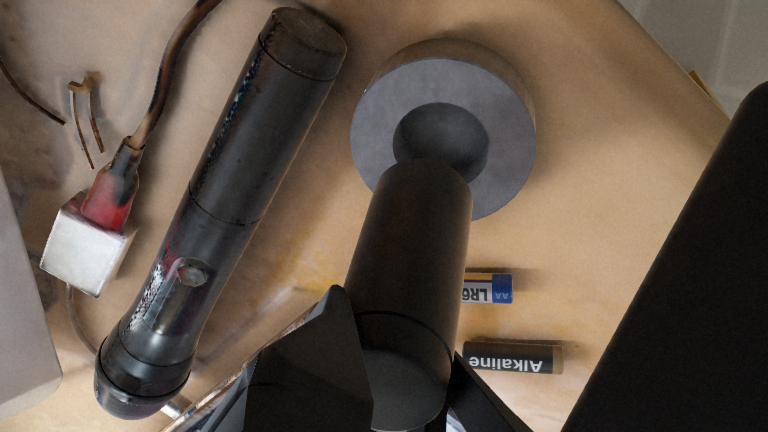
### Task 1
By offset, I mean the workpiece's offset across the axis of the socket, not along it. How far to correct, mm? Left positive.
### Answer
-1.6 mm
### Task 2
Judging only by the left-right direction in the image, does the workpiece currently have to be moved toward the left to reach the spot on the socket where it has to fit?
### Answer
No
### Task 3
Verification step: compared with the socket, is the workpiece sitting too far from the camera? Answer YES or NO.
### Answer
YES
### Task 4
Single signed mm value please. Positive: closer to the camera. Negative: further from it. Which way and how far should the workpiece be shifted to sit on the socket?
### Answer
6.1
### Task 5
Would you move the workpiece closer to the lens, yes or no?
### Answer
Yes
